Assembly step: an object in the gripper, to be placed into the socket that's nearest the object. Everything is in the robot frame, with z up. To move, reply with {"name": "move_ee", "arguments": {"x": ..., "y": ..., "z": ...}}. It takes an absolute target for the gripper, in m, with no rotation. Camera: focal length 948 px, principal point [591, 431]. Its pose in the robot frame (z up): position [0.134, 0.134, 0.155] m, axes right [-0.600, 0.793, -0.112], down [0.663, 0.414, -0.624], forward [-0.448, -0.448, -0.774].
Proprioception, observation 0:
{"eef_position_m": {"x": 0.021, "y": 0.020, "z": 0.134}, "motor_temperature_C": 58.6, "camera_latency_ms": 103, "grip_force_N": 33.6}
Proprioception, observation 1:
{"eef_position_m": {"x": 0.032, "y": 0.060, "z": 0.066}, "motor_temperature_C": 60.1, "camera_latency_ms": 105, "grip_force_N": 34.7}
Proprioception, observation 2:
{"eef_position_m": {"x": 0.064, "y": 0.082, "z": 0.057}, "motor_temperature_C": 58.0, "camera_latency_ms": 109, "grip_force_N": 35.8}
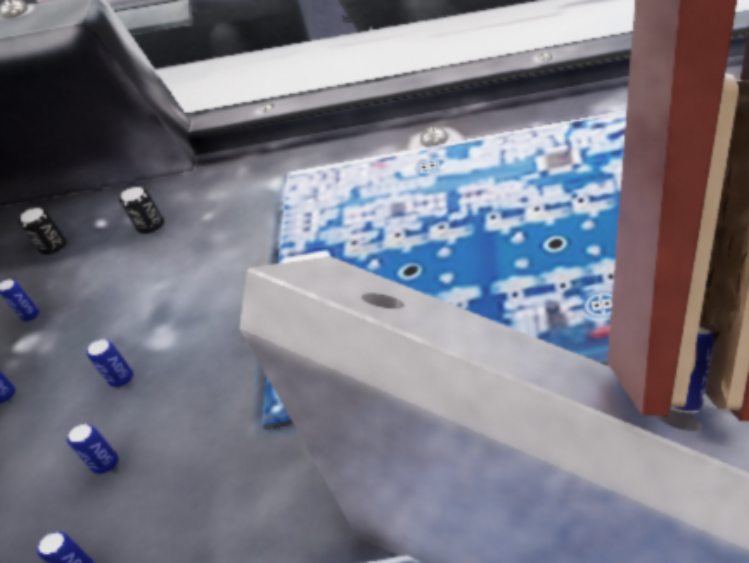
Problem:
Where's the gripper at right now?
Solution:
{"x": 0.064, "y": 0.082, "z": 0.057}
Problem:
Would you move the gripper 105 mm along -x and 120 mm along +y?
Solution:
{"name": "move_ee", "arguments": {"x": -0.041, "y": 0.202, "z": 0.057}}
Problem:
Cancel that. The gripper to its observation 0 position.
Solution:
{"name": "move_ee", "arguments": {"x": 0.021, "y": 0.020, "z": 0.134}}
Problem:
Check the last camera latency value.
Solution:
109 ms
